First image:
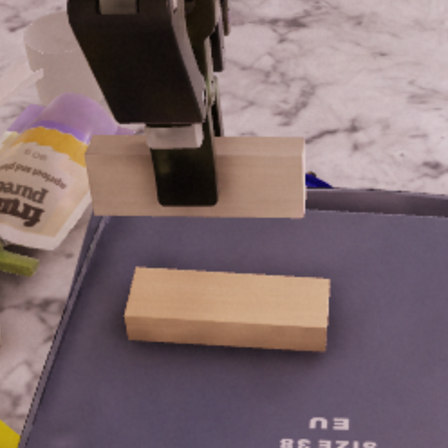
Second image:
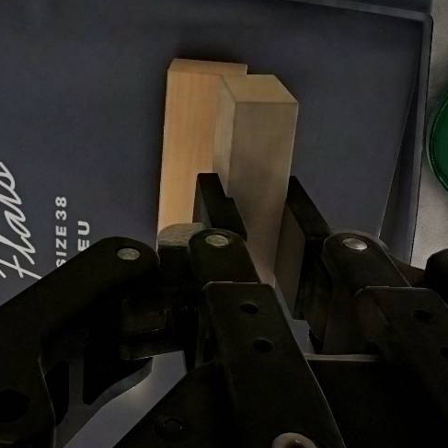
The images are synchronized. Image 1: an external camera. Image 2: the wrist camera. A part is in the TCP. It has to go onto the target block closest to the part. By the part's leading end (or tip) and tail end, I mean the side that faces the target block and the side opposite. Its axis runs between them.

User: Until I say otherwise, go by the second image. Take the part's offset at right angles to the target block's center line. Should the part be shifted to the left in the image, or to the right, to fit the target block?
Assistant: It should be shifted to the left.
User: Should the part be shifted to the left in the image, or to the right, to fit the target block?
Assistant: It should be shifted to the left.
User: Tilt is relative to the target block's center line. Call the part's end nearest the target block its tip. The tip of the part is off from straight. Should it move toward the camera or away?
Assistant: toward
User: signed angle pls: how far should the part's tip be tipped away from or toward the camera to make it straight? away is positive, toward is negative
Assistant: -3°
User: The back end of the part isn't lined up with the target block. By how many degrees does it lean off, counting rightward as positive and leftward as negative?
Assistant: +11°
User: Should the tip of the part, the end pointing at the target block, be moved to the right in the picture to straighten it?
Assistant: Yes
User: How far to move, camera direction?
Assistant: 11.1 mm away from the camera.
